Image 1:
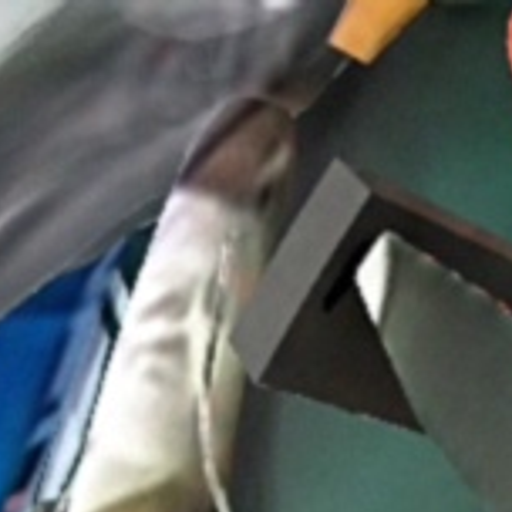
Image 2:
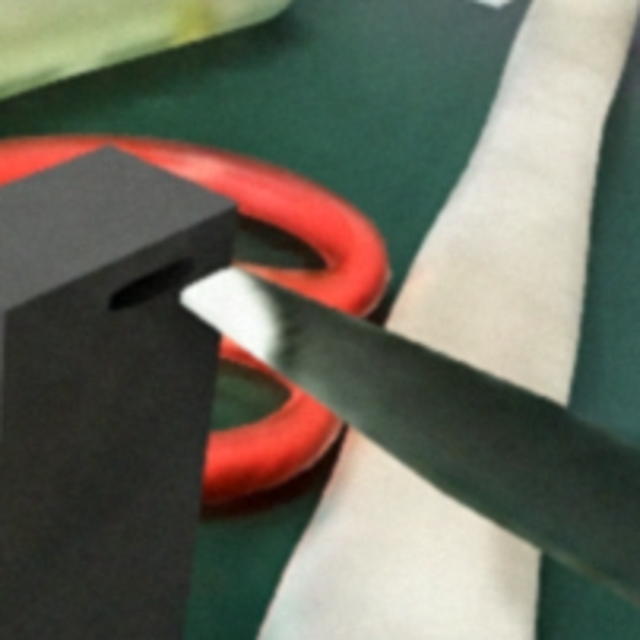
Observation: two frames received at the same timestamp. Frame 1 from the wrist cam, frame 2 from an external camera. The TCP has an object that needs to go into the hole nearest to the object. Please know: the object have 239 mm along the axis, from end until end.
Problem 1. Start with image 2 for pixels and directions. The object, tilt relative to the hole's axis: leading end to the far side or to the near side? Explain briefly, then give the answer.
Leading end at (207, 283)
30 mm back along its center line: (470, 430)
If it were straight, that would be at (475, 412)
The difference has a component of 3.7 px to the far side
At about 4.07 px/mm, that's 3.7 / 4.07 = 0.9 mm
Its back end leans asin(0.9 / 30) = 2° that way, so its leading end points to the near side
Final answer: near side
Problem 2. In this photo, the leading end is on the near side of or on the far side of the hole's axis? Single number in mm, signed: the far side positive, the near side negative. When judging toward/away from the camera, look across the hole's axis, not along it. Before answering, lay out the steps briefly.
Image 2: leading end at (207, 283), hole at (152, 285)
Image 1: leading end at (373, 255), hole at (346, 276)
Let g be the gap along the axis, d the offset away from image 2's camera, and s the offset downward in image 2
s ≈ -2.5 mm
In image 2 it looks 4.6 mm out along the axis: 0.84 g + 0.54 d + 0.01 s = 4.6
In image 1 it looks 4.8 mm across the axis (right is positive): 0.98 d - 0.21 s = 4.8
Solving: g = 2.7 mm, d = 4.4 mm
Final answer: 4.4
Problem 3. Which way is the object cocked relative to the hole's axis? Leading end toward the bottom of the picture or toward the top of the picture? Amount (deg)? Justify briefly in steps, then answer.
Leading end at (207, 283)
30 mm back along its center line: (470, 430)
If it were straight, that would be at (475, 412)
The difference has a component of 17.9 px toward the bottom of the picture
At about 11.48 px/mm, that's 17.9 / 11.48 = 1.6 mm
Its back end leans asin(1.6 / 30) = 3° that way, so its leading end points toward the top of the picture
Final answer: 3 degrees up
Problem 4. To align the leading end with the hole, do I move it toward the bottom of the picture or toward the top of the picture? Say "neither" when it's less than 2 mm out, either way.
down
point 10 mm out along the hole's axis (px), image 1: (368, 302)
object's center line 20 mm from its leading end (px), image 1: (427, 312)
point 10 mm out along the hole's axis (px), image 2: (235, 326)
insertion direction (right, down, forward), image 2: [-0.79, -0.40, 0.47]
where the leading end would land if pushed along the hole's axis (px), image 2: (185, 272)
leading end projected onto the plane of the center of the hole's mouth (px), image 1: (367, 248)
